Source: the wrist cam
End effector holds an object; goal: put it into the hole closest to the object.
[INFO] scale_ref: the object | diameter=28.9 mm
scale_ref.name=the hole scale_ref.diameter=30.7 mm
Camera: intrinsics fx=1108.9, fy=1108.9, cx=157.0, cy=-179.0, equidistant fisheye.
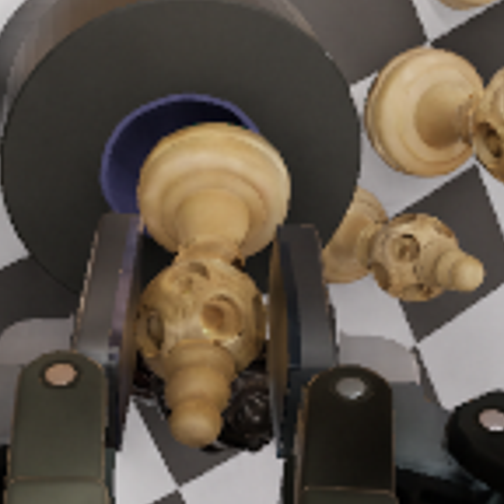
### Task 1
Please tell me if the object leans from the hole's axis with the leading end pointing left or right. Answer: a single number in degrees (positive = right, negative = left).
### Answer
11

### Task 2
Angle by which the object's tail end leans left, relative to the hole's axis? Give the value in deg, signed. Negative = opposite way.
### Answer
11
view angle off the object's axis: 34 degrees
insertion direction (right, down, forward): [-0.09, -0.14, 0.99]
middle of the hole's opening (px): (183, 169)

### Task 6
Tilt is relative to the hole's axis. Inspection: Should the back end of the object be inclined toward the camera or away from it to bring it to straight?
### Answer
The back end should be inclined 4° toward the camera.

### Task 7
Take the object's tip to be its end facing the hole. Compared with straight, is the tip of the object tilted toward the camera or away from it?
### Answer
The tip is tilted 4° toward the camera.
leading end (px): (214, 182)
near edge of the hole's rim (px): (164, 101)
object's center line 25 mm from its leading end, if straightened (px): (234, 246)
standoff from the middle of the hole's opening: 7 mm
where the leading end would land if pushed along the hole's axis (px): (209, 167)
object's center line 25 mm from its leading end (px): (209, 260)
